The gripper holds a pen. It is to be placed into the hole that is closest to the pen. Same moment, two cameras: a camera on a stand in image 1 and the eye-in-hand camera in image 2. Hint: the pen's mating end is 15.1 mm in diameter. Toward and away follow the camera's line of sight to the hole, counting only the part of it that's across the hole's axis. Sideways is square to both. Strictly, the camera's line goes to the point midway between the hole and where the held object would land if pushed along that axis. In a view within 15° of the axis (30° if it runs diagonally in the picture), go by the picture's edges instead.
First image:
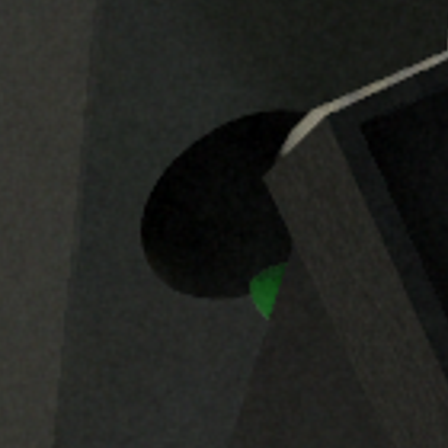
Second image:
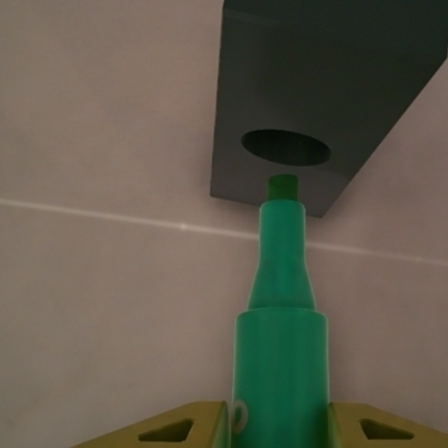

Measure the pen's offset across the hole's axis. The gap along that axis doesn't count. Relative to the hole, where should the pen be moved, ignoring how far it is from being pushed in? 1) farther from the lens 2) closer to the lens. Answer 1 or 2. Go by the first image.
2

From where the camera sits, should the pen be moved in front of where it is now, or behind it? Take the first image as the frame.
in front

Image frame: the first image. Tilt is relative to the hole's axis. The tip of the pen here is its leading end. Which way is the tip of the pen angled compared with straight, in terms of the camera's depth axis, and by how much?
Away from the camera, 3°

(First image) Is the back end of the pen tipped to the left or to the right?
right
